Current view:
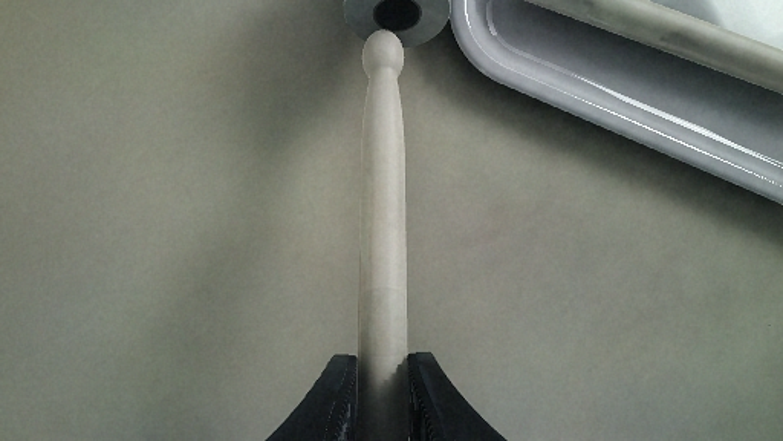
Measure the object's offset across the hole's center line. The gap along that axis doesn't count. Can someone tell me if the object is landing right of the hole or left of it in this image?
It's landing left of it.

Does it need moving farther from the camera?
No.

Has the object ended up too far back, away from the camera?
Yes

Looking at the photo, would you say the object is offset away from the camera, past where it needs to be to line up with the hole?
Yes
